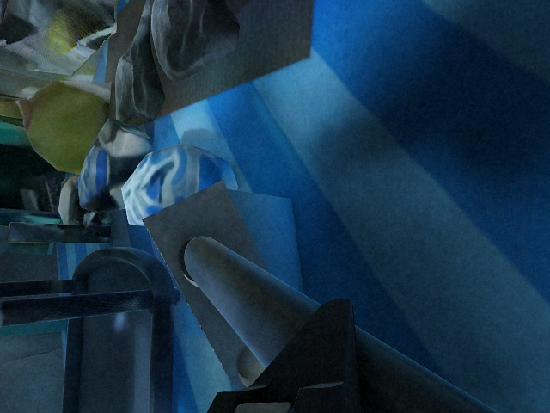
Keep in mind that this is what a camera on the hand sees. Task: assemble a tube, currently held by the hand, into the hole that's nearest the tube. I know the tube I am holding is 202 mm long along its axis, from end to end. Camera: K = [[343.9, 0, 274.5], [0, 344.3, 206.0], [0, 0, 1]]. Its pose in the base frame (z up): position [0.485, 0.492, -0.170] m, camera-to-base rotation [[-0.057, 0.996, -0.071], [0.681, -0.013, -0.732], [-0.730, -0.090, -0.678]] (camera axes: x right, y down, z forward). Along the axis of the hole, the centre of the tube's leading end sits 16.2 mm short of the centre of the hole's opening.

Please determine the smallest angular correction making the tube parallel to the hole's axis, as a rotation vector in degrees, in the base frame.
[7, -3, 6]

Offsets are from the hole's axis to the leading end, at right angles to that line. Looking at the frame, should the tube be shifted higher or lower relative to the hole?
Lower

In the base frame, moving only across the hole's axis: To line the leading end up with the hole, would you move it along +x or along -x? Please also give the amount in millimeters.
+x, 1.9 mm

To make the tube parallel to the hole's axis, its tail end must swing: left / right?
left

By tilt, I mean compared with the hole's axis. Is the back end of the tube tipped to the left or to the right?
right

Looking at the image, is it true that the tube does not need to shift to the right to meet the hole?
Yes

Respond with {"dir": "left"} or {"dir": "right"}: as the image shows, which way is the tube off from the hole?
{"dir": "right"}

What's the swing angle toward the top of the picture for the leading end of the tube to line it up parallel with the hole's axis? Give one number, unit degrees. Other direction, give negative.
-6.6

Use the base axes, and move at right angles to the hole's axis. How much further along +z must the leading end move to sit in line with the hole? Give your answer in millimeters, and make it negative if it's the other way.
1.4

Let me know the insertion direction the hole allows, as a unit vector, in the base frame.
[0.00, -0.91, -0.42]
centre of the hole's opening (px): [201, 262]
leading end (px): [207, 262]
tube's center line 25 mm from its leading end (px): [219, 273]
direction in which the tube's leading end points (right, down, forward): [-0.42, -0.07, 0.90]
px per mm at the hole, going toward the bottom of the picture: 1.6
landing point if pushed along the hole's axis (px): [204, 259]
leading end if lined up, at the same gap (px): [204, 265]
